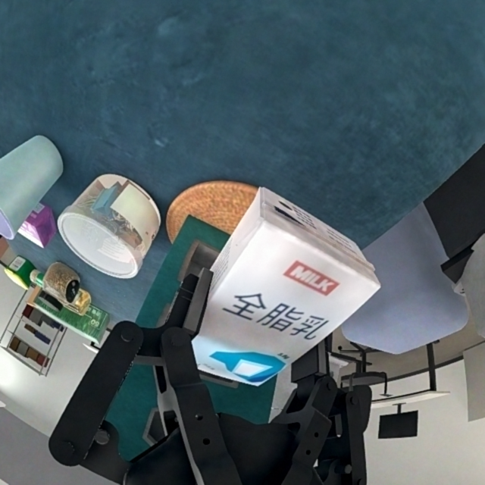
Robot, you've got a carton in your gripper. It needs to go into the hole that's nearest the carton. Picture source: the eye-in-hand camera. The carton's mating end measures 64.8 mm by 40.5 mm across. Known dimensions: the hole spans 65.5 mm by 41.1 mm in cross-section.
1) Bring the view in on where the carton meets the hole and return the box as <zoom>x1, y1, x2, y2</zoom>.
<zoom>150, 190, 430, 470</zoom>
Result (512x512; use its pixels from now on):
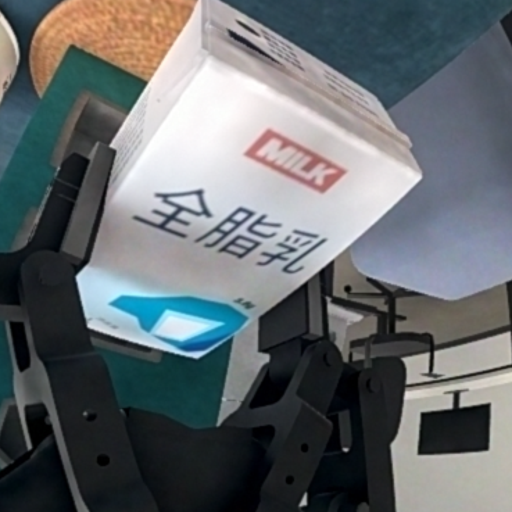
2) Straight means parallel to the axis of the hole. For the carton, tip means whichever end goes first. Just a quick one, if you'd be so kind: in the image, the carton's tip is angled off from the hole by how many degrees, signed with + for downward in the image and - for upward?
+14°
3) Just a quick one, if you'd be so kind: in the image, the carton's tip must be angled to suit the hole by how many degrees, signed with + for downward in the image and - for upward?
-14°
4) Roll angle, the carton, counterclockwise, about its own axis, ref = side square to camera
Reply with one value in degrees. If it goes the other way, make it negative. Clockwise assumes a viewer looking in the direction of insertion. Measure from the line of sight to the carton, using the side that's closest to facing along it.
29
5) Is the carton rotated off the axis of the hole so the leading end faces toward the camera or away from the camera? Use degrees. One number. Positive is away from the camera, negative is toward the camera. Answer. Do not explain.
-14
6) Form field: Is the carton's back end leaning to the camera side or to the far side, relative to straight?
The back end leans 14° to the far side.
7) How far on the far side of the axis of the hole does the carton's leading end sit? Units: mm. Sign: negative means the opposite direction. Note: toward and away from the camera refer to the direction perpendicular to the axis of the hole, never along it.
4.2
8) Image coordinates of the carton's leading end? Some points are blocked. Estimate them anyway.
(127,294)
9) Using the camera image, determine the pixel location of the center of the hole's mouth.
(93,287)
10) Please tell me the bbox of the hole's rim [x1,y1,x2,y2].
[2, 215, 172, 355]
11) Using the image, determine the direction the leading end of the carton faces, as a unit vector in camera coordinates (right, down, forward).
[-0.49, 0.74, 0.47]
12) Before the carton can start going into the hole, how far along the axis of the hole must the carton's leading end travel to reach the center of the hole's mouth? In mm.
20.7 mm
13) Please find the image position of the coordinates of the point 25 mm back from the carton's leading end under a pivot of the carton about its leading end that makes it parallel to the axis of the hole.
(154,283)
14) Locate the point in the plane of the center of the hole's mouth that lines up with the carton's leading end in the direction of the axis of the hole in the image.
(109,300)
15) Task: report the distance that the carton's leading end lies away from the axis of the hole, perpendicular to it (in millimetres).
8.9
